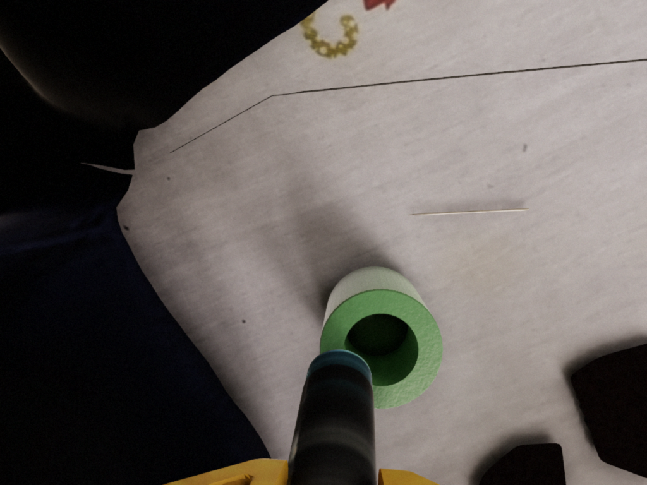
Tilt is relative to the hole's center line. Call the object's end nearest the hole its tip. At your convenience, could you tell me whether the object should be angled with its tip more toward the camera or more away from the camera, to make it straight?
Away

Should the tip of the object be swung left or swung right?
It should be swung left.

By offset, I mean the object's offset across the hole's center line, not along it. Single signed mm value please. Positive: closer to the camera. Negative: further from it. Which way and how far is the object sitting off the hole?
-3.1

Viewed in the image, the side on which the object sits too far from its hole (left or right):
Left
